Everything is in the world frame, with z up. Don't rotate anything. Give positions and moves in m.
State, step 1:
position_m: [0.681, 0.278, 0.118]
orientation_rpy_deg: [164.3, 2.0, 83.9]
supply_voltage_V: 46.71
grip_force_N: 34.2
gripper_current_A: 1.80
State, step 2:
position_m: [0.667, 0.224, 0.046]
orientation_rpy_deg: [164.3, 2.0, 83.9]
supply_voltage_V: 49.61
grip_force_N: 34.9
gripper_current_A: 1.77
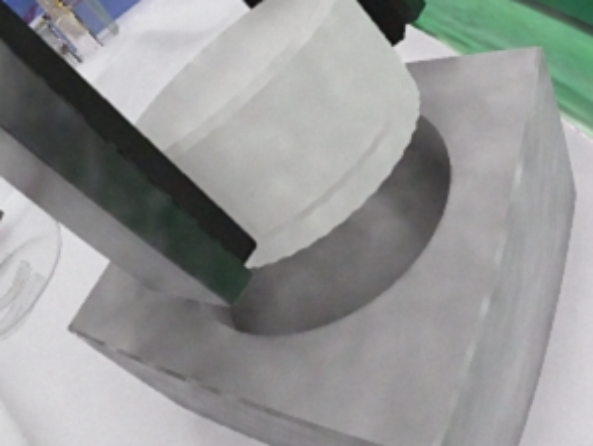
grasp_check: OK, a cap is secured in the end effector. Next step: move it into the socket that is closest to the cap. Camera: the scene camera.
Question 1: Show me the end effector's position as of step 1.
[0.681, 0.278, 0.118]
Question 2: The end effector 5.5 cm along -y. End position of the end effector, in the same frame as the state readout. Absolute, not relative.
[0.667, 0.169, 0.046]
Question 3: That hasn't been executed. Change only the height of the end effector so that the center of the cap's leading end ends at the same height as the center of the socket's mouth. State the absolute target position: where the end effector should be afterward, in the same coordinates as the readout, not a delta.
[0.667, 0.224, 0.041]
